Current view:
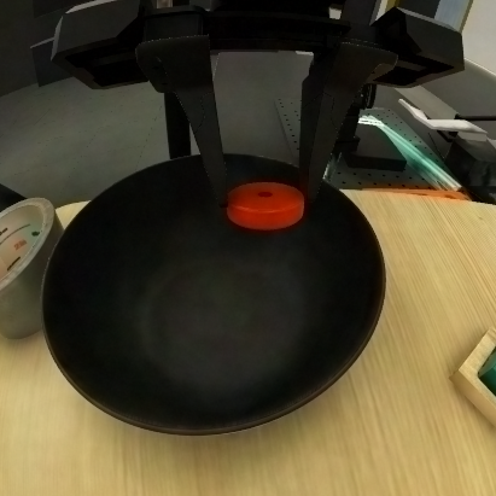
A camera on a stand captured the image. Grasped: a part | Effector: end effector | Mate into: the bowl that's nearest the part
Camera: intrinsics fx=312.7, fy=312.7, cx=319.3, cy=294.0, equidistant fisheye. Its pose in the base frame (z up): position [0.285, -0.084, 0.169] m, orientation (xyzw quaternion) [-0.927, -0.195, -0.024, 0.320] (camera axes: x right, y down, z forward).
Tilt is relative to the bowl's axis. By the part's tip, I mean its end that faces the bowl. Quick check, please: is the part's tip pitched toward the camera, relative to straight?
Yes

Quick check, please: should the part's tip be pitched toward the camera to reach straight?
No

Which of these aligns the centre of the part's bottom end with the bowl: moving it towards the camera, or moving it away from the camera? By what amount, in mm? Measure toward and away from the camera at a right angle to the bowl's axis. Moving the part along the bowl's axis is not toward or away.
Towards, 13 mm

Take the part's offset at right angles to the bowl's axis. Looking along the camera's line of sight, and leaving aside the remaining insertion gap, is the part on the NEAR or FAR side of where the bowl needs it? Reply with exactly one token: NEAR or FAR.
FAR

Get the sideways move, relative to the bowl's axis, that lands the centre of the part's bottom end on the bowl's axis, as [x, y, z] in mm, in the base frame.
[-17.8, -26.3, 0.0]
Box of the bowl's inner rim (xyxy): [42, 154, 380, 426]
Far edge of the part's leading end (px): (262, 198)

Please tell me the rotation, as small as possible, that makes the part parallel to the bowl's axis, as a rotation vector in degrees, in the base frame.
[12, 8, 0]
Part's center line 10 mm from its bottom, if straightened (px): (266, 196)

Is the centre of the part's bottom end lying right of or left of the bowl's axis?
Right

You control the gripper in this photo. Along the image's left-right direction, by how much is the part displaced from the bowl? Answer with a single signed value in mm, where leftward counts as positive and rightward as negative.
-29 mm
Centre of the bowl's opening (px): (204, 241)
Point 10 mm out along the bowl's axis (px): (202, 225)
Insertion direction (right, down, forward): [-0.17, 0.58, 0.79]

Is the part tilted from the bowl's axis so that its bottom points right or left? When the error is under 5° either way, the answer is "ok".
ok
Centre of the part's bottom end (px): (265, 213)
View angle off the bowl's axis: 46°
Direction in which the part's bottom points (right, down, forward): [-0.10, 0.77, 0.64]

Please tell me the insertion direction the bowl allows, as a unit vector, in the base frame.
[0.00, 0.00, -1.00]
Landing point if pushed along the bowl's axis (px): (264, 220)
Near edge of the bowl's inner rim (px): (207, 428)
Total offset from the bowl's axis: 32 mm
